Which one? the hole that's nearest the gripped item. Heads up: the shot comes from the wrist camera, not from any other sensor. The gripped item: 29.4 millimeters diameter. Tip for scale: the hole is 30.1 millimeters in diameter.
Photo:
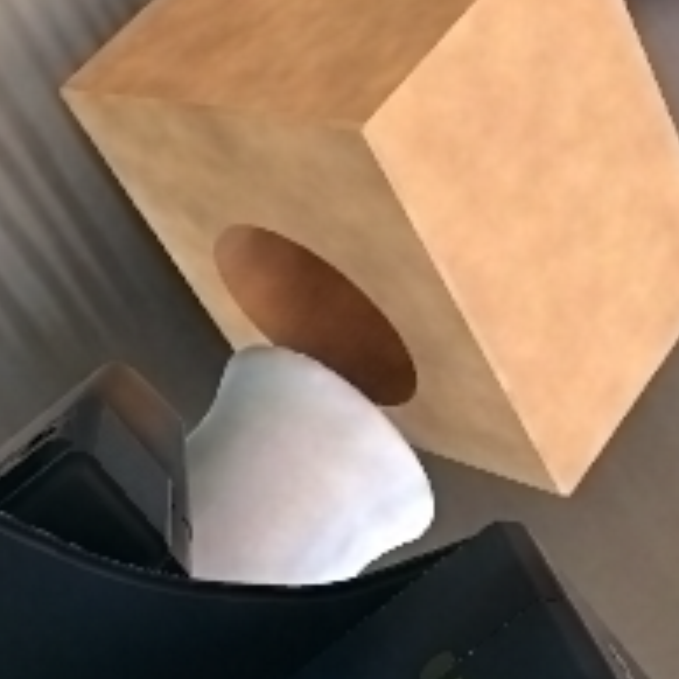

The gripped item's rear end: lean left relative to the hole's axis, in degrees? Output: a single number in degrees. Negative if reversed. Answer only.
2.8
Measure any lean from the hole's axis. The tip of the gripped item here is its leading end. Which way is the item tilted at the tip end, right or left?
Right
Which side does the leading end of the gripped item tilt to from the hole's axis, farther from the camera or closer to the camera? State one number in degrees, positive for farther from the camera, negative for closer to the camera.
4.8
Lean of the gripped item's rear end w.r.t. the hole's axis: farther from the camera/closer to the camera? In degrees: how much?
4.8° closer
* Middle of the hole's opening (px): [312, 317]
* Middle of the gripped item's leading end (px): [329, 439]
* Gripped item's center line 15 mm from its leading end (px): [247, 532]
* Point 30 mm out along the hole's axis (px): [149, 509]
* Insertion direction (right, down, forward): [0.61, -0.67, 0.43]
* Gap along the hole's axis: 10.3 mm
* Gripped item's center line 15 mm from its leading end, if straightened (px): [249, 539]
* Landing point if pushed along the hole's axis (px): [381, 375]
